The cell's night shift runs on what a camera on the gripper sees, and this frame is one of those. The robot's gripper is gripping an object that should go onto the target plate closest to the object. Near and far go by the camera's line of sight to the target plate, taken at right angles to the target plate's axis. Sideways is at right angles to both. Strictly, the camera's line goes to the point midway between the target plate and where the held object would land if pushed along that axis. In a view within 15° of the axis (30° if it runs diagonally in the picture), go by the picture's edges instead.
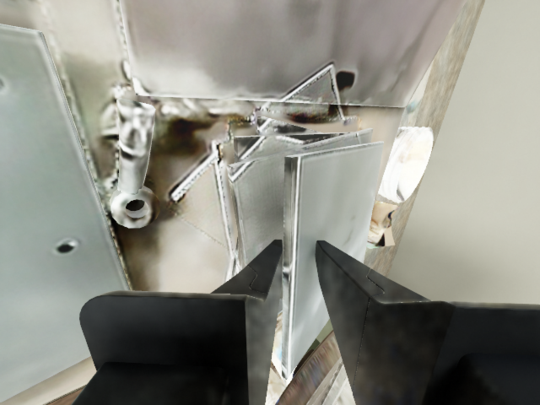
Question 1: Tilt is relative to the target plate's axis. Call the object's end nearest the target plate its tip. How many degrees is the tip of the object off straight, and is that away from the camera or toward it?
7°, toward the camera
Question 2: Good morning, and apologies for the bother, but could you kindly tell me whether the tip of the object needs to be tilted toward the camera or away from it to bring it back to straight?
Away
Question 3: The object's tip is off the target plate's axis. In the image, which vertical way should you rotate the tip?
Up
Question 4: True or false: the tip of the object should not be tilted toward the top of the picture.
False
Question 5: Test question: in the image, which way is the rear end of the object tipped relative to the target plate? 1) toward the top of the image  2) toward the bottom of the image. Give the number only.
1
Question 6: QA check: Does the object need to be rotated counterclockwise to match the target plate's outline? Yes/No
Yes
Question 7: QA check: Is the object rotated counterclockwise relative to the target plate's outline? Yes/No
No
